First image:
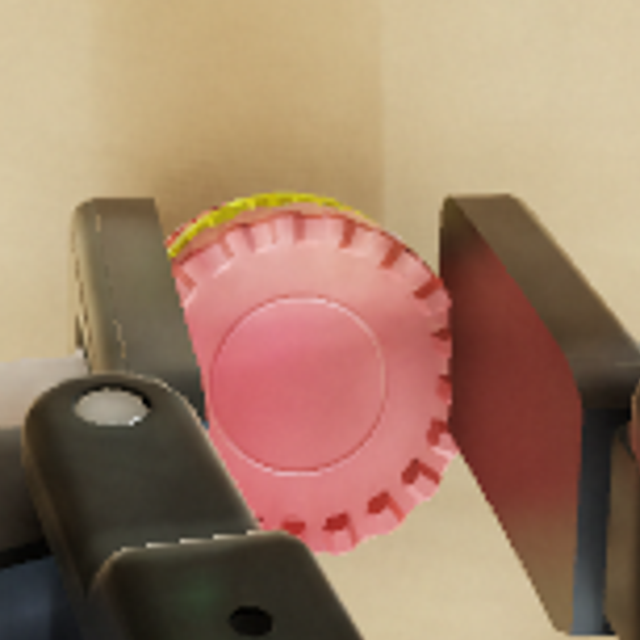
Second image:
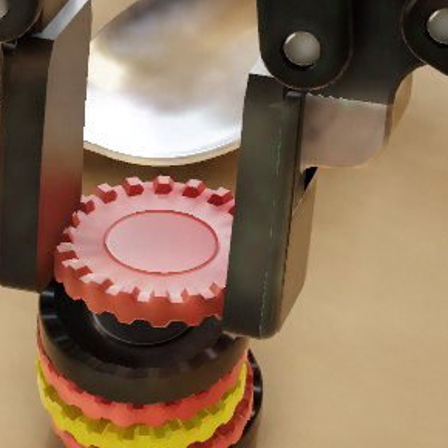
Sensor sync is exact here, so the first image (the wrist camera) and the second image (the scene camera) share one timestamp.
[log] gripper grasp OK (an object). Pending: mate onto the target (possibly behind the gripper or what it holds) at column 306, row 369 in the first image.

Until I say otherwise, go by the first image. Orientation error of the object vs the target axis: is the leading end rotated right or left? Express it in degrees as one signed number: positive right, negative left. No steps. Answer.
-1

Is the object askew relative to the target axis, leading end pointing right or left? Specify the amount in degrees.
left, 1°

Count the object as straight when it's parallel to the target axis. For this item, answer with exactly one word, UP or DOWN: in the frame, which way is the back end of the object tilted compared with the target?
DOWN

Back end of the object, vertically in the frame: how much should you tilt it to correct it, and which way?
15°, up

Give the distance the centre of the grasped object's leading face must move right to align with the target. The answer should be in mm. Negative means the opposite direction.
2.8

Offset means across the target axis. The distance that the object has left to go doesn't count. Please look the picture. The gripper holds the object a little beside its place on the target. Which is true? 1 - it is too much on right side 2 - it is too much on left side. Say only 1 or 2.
2

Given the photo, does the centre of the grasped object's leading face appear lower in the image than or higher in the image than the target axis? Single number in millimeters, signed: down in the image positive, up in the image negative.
-0.5
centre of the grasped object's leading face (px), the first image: (291,370)
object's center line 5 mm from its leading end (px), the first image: (302,388)
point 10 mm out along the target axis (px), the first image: (324,377)
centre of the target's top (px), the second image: (145,296)
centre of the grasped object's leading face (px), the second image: (160,264)
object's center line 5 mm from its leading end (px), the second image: (162,236)
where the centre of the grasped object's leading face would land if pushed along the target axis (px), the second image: (162,302)
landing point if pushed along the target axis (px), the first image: (277,364)

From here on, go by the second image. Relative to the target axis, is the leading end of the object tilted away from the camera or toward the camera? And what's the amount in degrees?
toward, 14°

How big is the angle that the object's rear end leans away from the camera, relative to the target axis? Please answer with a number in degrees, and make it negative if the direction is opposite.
14

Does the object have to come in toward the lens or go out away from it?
out
